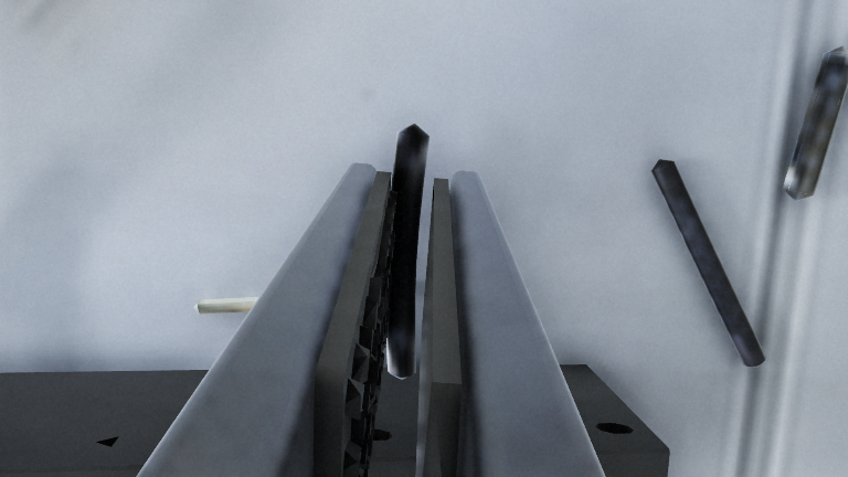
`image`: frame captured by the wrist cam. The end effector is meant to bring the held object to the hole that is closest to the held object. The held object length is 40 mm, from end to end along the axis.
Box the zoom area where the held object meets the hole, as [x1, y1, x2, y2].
[200, 117, 560, 477]
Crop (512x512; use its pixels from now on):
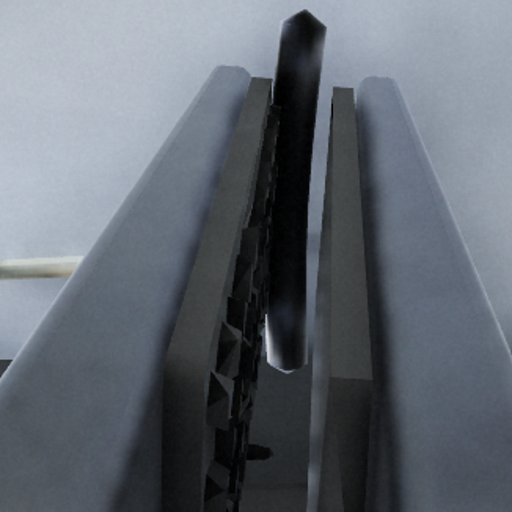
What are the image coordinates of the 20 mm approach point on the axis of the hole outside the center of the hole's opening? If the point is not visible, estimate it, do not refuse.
[250, 278]
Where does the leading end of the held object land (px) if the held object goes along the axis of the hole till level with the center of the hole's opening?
[284, 451]
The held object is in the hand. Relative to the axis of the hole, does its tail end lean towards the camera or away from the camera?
Towards
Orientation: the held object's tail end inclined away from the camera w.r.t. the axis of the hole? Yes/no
No
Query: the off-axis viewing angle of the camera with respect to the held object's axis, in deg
58°
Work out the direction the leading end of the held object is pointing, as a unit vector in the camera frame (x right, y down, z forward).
[-0.05, 0.94, 0.34]
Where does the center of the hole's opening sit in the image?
[246, 451]
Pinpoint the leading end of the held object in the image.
[286, 373]
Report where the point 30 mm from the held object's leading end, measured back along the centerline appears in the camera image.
[297, 109]
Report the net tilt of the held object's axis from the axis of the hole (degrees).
10°
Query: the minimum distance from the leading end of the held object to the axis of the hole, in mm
4.1 mm
